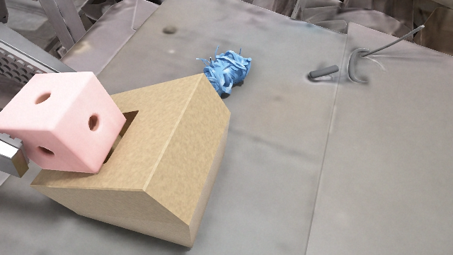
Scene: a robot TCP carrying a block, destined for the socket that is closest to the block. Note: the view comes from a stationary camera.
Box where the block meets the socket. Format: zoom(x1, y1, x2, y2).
zoom(0, 55, 200, 255)
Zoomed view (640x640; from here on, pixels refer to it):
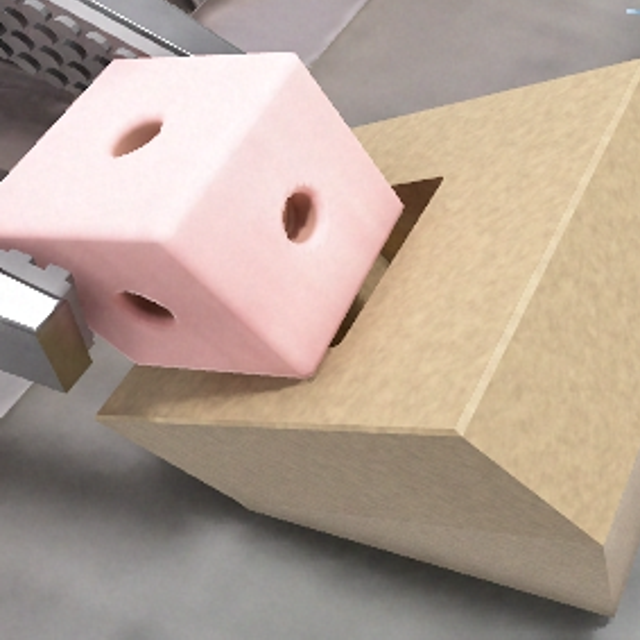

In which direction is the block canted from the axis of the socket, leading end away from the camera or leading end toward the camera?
Away

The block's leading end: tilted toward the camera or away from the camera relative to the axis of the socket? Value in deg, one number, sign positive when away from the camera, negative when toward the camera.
15
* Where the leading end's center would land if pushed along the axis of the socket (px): [300, 301]

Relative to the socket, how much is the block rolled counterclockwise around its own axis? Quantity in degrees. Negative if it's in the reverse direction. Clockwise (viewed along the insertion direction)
5

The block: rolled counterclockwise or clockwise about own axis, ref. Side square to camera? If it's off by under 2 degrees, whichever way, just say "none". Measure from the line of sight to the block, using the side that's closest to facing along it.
Counterclockwise
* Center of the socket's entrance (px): [329, 263]

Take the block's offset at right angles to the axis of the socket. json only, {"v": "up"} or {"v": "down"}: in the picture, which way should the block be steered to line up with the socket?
{"v": "up"}

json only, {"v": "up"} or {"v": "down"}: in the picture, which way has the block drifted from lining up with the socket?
{"v": "down"}
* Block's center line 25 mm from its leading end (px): [158, 160]

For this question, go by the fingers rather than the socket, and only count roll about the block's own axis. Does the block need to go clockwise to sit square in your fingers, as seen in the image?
Yes

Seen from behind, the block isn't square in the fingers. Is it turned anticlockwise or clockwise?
anticlockwise
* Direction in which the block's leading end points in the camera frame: [0.21, 0.64, 0.74]

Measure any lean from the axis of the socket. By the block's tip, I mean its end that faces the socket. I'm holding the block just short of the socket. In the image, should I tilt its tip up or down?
Up
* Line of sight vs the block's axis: 53 degrees
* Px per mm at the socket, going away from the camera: 2.9
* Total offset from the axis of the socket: 7.0 mm
